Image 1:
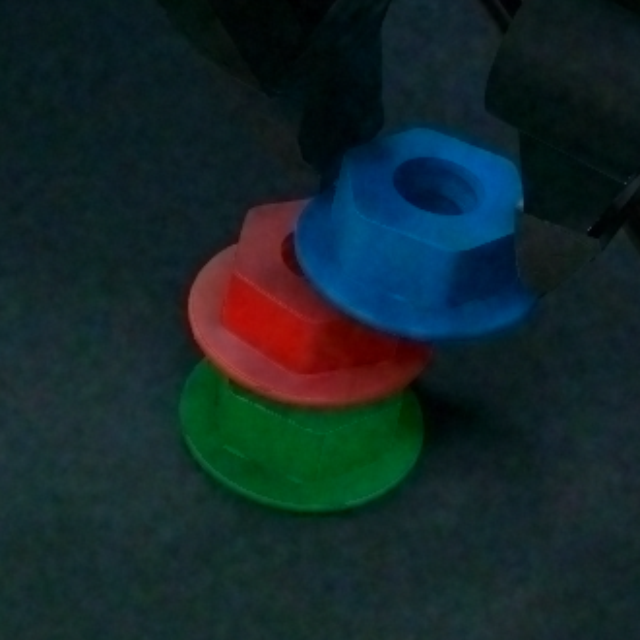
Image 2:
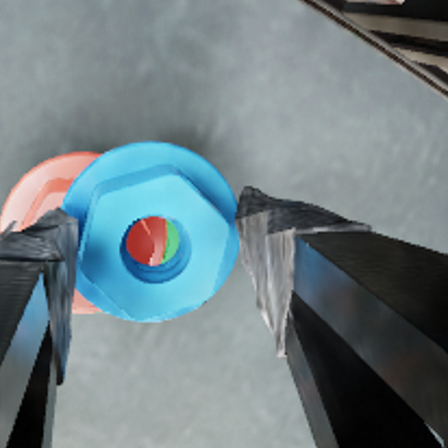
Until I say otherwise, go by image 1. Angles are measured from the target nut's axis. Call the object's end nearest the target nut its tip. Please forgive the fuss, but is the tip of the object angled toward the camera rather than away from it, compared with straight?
Yes
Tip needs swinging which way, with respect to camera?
Away from the camera.
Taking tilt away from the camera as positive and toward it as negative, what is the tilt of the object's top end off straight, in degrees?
+4°
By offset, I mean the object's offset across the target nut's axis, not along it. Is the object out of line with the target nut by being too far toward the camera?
Yes
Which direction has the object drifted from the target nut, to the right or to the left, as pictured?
It has drifted to the right.
